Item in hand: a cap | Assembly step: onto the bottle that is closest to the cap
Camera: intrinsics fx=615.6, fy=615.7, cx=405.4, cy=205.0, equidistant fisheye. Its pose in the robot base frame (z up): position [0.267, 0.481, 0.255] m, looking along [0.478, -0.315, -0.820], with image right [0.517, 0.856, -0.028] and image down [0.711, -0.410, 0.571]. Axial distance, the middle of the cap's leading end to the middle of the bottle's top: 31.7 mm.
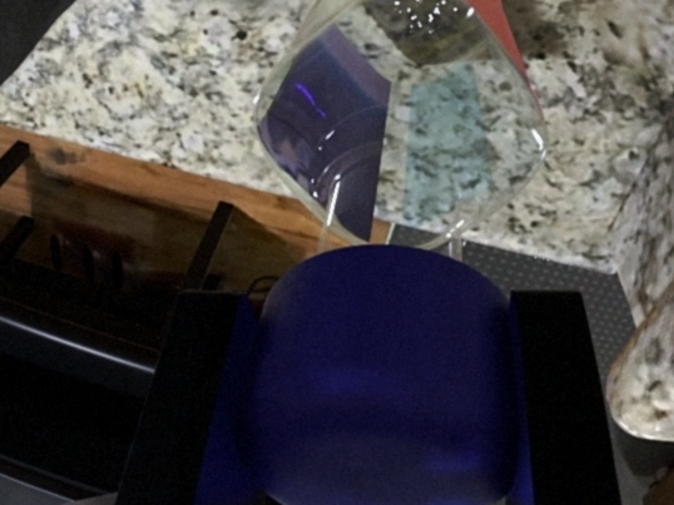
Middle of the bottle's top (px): (389, 261)
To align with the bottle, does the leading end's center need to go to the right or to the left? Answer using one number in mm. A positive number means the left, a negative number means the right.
0.8
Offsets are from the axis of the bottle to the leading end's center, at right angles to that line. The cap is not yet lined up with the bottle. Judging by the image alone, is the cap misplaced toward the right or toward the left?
Toward the right
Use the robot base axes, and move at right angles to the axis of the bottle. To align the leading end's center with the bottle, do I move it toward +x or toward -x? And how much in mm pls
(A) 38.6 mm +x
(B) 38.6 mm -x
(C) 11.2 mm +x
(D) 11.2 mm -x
C
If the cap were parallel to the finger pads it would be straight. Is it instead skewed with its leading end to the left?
No
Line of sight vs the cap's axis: 50°
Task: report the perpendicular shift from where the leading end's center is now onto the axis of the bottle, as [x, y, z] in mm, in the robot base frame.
[11.2, -8.9, 0.0]
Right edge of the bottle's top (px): (462, 266)
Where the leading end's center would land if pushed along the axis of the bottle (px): (399, 193)
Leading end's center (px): (389, 340)
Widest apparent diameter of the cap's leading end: 258 px
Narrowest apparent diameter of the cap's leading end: 168 px
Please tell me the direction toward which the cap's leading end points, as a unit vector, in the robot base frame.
[-0.02, 0.04, -1.00]
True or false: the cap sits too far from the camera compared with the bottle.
False
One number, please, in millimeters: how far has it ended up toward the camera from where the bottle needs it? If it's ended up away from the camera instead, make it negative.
+14.3 mm
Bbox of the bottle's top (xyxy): [317, 201, 462, 312]
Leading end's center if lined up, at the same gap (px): (378, 408)
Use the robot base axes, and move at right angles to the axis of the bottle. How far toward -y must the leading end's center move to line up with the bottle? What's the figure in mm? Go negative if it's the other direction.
8.9
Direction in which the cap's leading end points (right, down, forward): [0.06, -0.60, 0.80]
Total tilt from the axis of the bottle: 3°
